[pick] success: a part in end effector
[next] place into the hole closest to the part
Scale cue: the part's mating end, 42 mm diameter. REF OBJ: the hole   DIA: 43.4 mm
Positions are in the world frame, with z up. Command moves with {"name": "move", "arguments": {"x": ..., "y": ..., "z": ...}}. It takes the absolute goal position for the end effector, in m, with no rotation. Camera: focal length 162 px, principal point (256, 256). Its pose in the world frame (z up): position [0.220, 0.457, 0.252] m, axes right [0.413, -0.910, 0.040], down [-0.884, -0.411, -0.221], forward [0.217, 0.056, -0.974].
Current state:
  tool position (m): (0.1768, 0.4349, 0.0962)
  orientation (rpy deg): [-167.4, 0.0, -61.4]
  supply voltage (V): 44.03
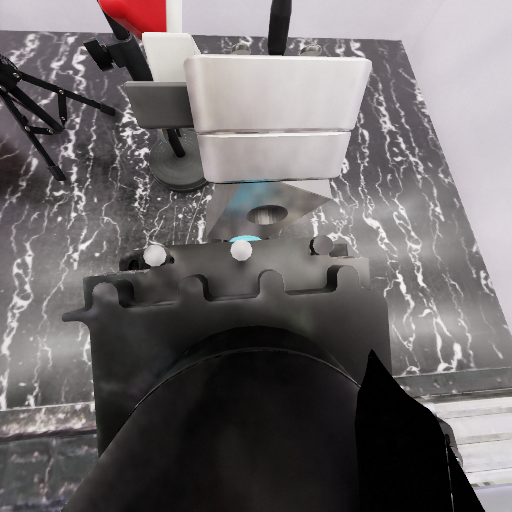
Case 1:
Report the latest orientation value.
[-167.4, 0.0, -61.4]
